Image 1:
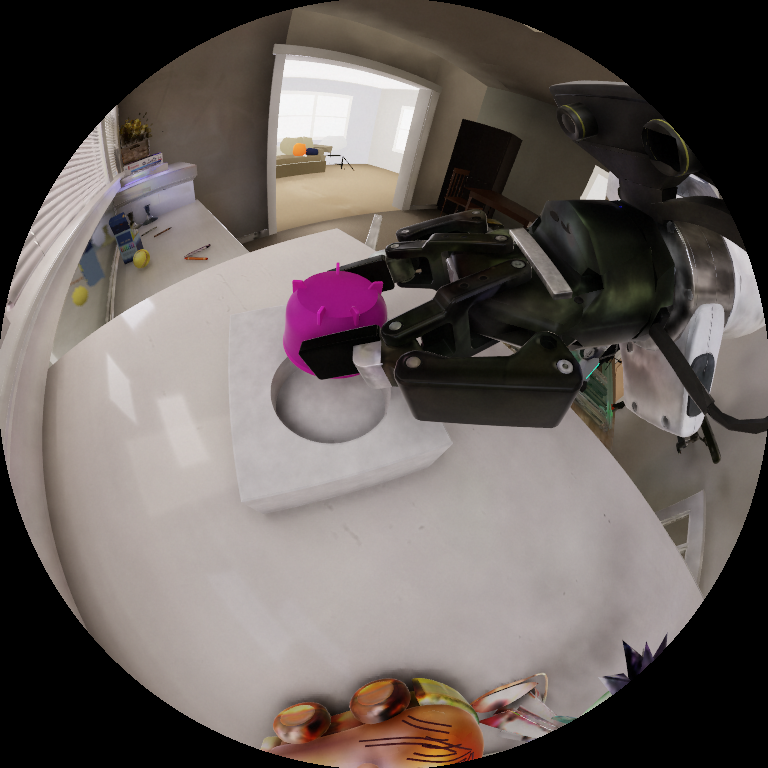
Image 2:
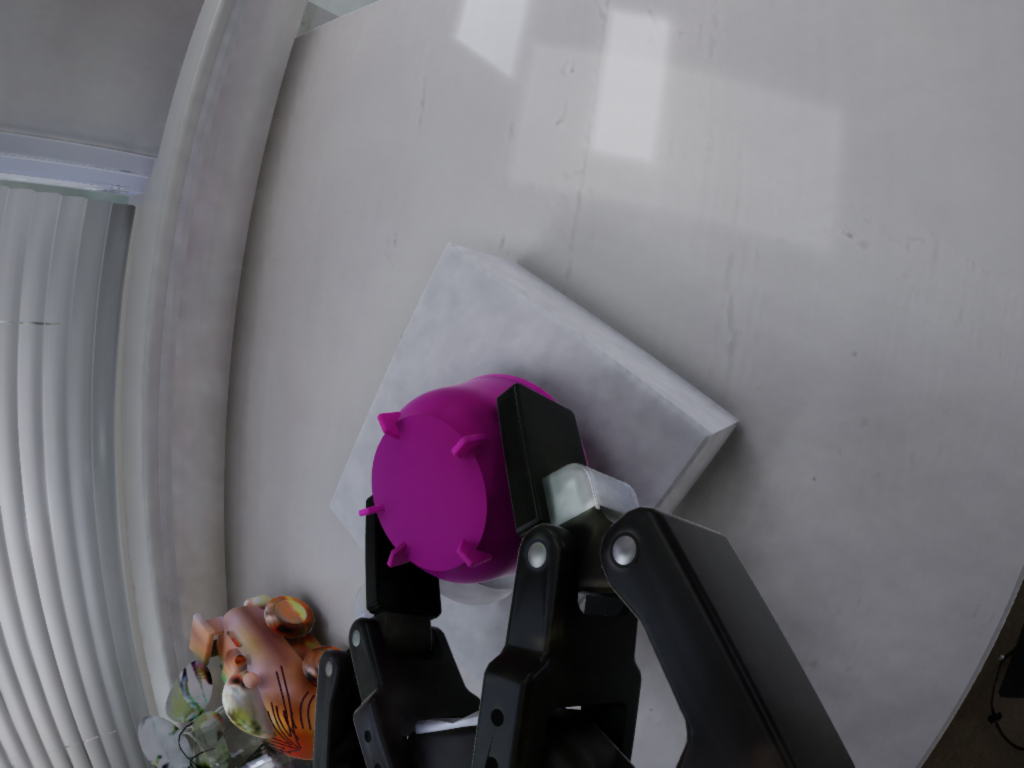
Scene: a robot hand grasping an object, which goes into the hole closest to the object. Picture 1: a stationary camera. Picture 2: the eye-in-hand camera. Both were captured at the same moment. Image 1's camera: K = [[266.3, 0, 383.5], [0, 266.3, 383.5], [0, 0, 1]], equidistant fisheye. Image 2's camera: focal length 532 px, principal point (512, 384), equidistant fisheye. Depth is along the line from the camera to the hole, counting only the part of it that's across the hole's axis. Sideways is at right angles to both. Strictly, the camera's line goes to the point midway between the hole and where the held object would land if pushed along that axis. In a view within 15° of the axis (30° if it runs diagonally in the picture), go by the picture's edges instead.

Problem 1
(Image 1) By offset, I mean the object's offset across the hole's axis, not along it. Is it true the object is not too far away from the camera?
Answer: No
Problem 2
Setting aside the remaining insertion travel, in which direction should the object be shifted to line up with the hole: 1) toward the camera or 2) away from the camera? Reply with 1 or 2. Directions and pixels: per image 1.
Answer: 1
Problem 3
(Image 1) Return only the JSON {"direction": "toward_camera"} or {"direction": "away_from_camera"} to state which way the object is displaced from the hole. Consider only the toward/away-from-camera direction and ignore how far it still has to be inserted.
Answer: {"direction": "away_from_camera"}
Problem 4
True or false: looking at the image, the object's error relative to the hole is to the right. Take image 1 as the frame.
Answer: True
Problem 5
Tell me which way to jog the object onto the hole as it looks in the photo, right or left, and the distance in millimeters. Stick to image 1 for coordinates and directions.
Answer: Left, 1.5 millimeters
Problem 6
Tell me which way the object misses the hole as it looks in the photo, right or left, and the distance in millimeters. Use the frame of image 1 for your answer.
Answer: Right, 1.5 millimeters
